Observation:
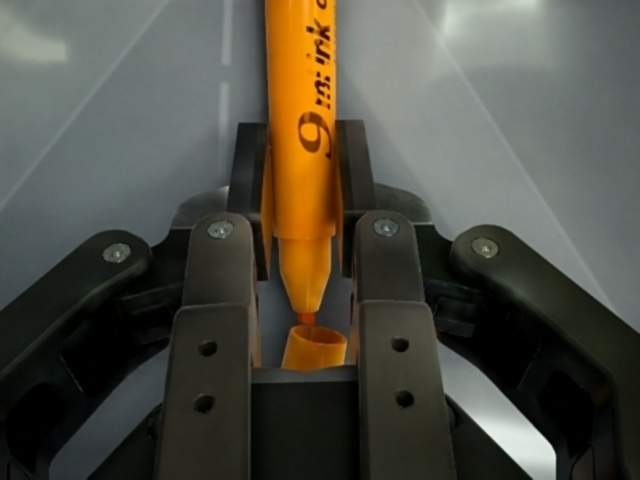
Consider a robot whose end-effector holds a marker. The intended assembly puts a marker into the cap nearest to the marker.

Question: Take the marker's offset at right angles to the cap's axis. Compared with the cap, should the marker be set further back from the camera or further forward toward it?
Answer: Further forward
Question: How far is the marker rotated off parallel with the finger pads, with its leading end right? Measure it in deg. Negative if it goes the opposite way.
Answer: 0
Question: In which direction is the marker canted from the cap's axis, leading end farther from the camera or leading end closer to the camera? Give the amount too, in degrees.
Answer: 1 degree farther
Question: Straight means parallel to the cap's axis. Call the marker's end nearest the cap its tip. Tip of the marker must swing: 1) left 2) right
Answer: 1
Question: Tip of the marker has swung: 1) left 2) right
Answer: 2
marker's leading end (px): x=307, y=326
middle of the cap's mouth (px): x=318, y=334
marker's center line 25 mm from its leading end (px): x=306, y=238
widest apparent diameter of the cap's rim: 49 px
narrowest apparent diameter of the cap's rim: 15 px
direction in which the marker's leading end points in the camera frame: [0.01, 0.99, 0.15]
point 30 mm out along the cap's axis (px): x=338, y=228
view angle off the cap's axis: 72 degrees
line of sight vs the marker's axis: 72 degrees
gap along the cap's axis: 1.1 mm
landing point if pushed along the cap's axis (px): x=307, y=330
